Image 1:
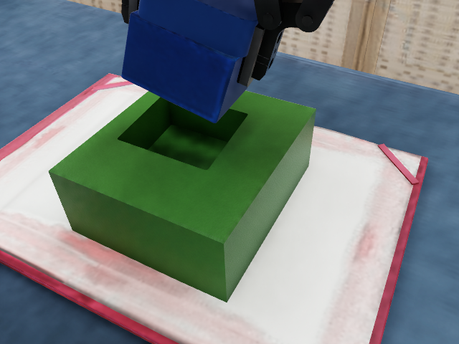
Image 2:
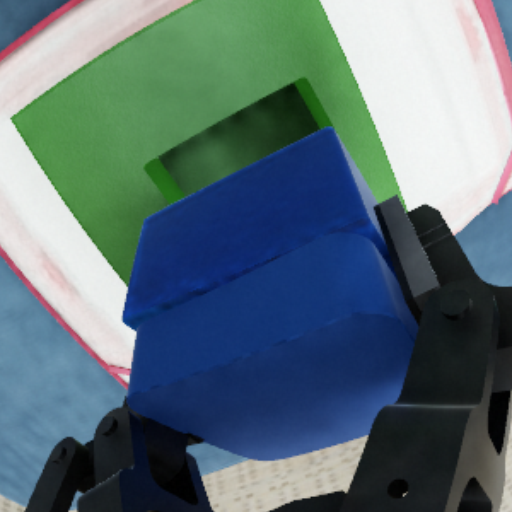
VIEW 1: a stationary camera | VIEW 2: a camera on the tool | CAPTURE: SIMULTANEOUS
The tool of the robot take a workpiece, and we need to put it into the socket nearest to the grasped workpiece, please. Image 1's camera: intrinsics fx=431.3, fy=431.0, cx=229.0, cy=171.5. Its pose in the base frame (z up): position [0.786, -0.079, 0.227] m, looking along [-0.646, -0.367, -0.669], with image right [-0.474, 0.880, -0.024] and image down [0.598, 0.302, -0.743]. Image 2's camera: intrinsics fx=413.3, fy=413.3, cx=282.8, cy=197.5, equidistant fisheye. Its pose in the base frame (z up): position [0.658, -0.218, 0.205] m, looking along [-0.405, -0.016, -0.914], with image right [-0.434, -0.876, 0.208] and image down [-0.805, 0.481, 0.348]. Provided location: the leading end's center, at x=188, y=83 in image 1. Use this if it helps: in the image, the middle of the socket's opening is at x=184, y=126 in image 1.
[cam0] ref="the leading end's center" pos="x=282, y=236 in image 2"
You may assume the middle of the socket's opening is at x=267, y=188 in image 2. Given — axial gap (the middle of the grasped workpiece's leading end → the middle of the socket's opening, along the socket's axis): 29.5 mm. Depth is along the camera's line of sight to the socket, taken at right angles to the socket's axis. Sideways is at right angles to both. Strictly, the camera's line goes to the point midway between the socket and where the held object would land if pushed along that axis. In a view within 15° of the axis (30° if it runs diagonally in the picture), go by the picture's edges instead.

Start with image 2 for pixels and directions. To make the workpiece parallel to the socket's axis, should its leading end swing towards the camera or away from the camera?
away

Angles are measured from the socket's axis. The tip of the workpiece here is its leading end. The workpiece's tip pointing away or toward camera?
toward

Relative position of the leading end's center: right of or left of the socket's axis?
left

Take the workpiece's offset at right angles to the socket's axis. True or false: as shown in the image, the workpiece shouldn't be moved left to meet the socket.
True

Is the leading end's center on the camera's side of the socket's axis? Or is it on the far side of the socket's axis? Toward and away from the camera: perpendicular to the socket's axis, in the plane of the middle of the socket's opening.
far side

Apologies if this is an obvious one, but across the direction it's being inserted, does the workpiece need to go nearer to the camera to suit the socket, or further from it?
nearer

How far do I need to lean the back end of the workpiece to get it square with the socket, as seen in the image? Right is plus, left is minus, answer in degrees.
12°

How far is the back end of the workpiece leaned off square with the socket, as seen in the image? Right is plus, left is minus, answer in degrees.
-12°

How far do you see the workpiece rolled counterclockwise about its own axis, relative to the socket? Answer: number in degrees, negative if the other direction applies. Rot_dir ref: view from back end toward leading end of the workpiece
+3

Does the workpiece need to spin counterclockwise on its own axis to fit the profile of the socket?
no
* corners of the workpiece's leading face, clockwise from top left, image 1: x=115, y=75, x=166, y=51, x=251, y=91, x=214, y=124
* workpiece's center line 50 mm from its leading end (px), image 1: x=208, y=2
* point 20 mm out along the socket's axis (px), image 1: x=181, y=99
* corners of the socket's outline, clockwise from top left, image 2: x=142, y=165, x=314, y=71, x=375, y=209, x=227, y=290
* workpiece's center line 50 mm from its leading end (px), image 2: x=301, y=380
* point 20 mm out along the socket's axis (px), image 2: x=277, y=208
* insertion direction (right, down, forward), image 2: [-0.21, -0.35, 0.91]
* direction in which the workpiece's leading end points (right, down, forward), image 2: [-0.09, -0.61, 0.79]
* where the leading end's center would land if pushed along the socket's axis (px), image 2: x=266, y=202
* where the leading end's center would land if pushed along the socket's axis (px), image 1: x=191, y=123
